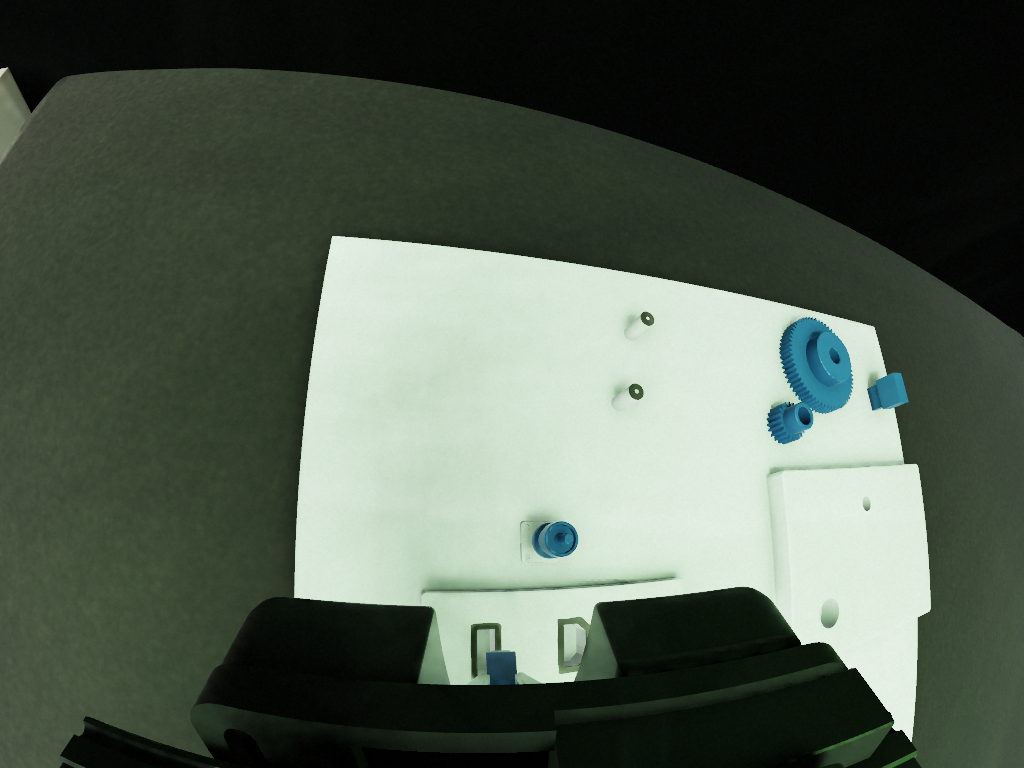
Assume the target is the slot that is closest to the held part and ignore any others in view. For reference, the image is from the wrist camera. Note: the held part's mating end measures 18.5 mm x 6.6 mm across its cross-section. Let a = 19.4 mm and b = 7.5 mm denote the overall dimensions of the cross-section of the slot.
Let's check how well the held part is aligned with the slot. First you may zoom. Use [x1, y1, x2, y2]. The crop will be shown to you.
[440, 610, 550, 720]
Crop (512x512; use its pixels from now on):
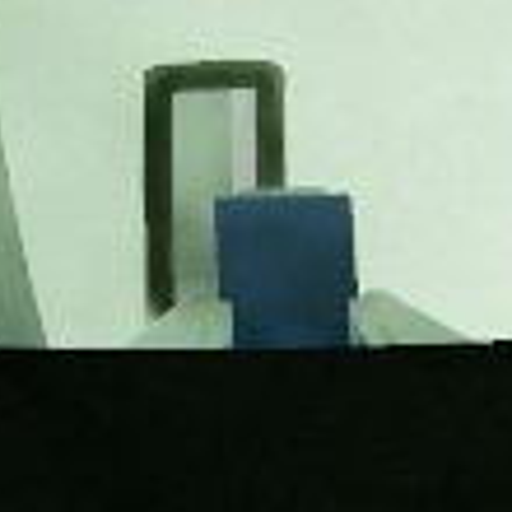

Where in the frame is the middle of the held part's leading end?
[284, 304]

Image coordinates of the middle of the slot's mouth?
[216, 199]

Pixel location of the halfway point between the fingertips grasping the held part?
[282, 341]

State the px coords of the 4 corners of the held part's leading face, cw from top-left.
[235, 189], [324, 186], [332, 416], [243, 418]

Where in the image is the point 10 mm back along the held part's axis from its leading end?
[286, 336]

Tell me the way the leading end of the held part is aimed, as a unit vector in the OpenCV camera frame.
[-0.04, 0.33, 0.94]

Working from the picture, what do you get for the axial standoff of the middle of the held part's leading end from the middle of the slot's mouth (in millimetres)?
24.1 mm

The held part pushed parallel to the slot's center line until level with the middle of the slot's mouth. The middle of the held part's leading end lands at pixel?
[216, 242]

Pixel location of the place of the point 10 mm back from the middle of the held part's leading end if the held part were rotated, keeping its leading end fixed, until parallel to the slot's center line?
[317, 334]

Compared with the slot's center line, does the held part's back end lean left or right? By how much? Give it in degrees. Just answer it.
left, 12°

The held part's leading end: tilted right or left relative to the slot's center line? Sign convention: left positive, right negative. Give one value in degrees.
-12

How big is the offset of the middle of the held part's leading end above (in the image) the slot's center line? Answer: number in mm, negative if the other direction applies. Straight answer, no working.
-3.9
